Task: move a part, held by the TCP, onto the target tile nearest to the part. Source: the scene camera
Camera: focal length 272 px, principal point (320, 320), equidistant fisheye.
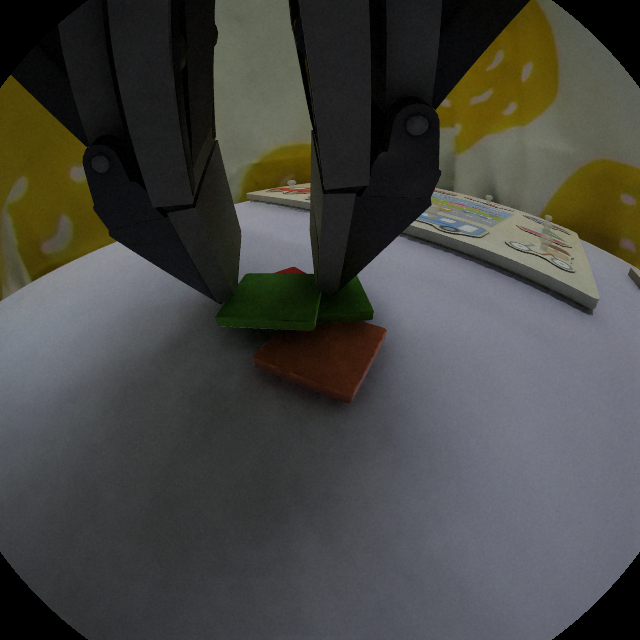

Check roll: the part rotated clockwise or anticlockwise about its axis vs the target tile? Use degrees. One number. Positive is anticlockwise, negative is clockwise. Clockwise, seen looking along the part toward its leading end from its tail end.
-11
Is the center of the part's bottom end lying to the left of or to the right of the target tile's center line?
Left
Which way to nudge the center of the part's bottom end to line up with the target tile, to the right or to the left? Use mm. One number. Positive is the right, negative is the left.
+14.2
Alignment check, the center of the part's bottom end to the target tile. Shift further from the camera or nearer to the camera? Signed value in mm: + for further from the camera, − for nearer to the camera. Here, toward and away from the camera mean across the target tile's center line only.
+5.2
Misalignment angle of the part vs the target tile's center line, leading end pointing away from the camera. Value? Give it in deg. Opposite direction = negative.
0
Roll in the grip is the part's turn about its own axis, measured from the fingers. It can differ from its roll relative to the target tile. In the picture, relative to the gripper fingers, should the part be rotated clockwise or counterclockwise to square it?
It should be rotated counterclockwise.
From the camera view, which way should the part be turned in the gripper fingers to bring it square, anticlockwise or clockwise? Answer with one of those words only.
anticlockwise
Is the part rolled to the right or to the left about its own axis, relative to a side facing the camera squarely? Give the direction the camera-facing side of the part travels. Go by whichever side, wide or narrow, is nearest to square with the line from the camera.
Left
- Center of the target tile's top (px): (322, 290)
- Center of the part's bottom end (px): (274, 302)
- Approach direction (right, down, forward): [0.02, 0.82, 0.57]
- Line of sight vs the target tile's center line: 61 deg
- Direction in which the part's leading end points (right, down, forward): [0.02, 0.82, 0.58]
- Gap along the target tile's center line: 0.3 mm
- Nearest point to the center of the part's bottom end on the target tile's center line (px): (322, 290)
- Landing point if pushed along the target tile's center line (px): (274, 302)
